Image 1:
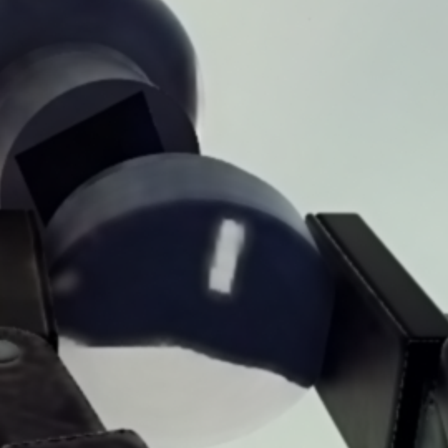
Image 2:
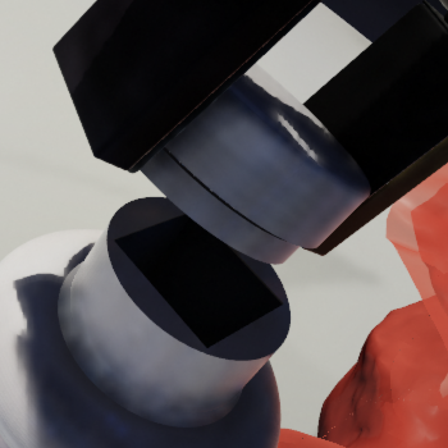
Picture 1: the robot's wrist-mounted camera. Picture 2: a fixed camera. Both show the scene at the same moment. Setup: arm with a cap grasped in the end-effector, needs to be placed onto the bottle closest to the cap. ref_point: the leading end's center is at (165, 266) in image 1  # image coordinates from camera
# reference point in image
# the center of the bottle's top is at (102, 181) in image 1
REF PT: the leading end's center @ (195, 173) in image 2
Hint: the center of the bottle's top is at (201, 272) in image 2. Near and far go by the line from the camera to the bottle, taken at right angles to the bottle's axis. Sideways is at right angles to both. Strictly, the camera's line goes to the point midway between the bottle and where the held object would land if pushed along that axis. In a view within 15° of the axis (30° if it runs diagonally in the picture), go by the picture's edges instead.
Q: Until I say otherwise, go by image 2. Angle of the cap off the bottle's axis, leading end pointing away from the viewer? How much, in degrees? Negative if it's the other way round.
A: -16
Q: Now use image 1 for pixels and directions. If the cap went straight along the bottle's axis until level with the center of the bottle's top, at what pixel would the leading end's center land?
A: (129, 228)
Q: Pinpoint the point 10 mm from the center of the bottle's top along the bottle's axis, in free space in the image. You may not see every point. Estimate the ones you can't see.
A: (130, 209)
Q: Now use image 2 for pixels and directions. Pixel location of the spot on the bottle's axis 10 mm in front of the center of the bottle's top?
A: (235, 228)
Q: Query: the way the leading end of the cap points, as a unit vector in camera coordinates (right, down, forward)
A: [-0.63, 0.72, 0.30]
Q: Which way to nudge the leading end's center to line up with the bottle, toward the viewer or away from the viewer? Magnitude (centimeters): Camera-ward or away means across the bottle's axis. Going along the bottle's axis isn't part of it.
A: toward, 0.2 cm
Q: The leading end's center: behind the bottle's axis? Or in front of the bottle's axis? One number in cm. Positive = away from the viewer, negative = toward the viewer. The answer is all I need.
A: +0.2
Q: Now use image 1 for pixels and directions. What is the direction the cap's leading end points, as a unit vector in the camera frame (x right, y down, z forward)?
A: [0.01, -0.44, 0.90]
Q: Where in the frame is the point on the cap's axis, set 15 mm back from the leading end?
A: (183, 331)
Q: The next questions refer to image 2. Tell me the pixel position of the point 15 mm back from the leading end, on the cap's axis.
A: (264, 97)
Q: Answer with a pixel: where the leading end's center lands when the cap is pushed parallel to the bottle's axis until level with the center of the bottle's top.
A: (156, 230)
